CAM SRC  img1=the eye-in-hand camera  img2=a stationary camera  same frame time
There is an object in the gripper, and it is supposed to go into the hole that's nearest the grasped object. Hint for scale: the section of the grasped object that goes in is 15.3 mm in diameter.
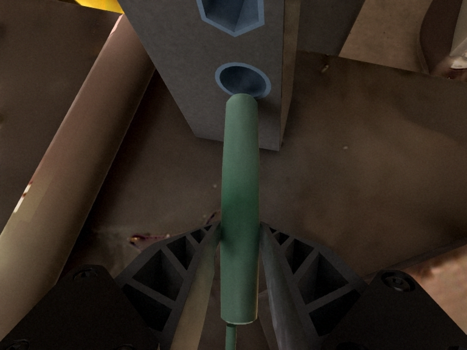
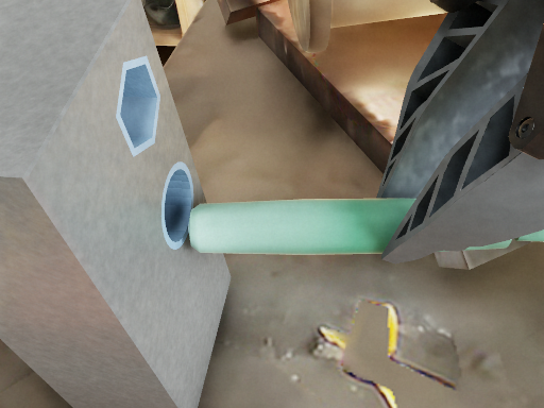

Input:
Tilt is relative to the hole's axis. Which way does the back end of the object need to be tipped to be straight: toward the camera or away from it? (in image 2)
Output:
The back end needs to be tipped toward the camera.
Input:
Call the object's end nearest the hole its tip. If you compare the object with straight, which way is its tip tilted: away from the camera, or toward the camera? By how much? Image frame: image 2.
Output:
Toward the camera, 14 degrees
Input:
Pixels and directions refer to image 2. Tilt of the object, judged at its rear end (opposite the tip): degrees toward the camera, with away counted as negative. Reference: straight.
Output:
-14°
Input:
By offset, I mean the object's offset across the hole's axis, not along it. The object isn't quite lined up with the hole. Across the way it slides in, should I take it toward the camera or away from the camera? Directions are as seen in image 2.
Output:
toward
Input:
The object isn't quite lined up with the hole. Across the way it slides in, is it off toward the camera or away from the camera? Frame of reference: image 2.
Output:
away
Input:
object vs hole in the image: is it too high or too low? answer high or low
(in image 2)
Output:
low
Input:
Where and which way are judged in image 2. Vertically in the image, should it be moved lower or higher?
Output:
Higher
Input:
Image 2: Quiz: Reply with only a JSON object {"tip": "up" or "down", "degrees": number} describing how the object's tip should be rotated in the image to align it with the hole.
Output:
{"tip": "up", "degrees": 4}
